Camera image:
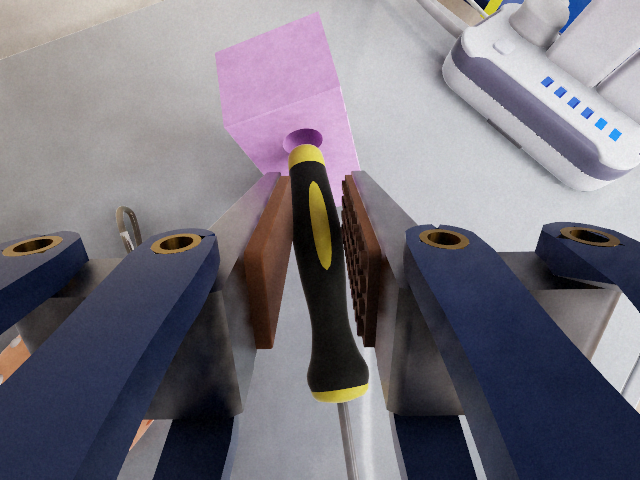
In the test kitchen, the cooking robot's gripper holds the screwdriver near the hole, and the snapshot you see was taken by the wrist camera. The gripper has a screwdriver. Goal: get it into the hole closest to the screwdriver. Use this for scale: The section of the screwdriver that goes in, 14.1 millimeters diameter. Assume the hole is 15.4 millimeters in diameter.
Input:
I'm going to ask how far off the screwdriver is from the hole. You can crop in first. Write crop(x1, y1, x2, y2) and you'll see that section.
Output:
crop(180, 80, 380, 280)
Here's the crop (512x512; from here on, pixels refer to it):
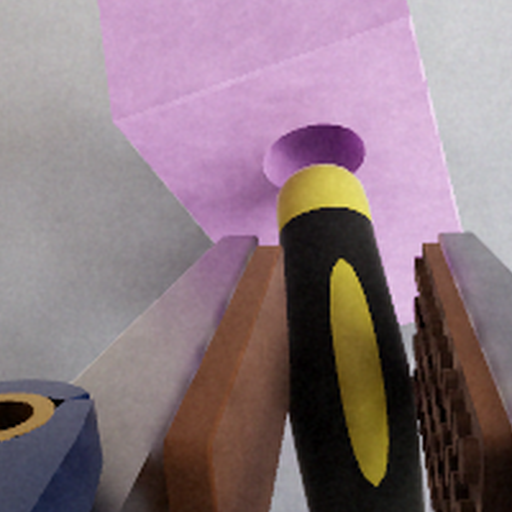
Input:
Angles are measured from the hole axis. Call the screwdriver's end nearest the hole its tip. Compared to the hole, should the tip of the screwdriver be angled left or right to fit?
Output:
Left.
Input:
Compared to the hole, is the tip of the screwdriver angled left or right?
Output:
Right.
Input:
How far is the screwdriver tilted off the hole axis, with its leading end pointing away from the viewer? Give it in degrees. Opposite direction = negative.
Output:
+0.9
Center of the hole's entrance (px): (314,159)
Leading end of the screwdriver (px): (318,181)
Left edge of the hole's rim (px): (264,171)
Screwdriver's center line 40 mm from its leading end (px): (356,436)
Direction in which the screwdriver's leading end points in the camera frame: [-0.14, -0.93, 0.35]
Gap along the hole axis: 3.9 mm
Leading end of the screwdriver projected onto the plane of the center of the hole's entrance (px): (313,159)
